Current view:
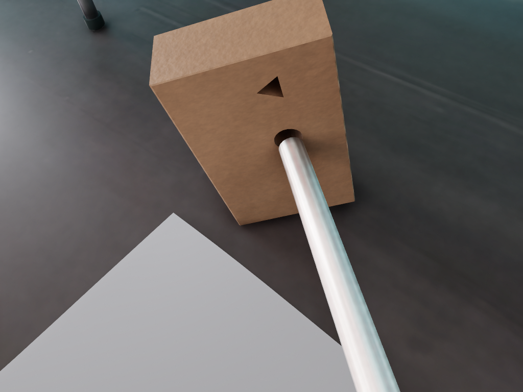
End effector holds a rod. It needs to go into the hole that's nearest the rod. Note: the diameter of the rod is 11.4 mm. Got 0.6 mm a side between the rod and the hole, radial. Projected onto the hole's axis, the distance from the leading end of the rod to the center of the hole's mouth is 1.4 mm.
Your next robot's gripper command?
Swing the rod's tail end 6.9° to the left and 6.6° further from the camera, pivoting on its leading end. Shift the rod 1 mm to the left and 4 mm nearer to the camera. Then guide it straight in.
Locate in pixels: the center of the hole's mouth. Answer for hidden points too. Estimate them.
(288, 138)
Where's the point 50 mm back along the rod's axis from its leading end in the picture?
(323, 236)
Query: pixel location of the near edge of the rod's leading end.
(289, 137)
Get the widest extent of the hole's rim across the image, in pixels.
29 px
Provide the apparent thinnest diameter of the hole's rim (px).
19 px
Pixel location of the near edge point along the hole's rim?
(286, 129)
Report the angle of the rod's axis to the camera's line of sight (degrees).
43.8°
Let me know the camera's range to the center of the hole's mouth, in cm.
18.2 cm
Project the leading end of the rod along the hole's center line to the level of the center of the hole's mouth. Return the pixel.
(290, 144)
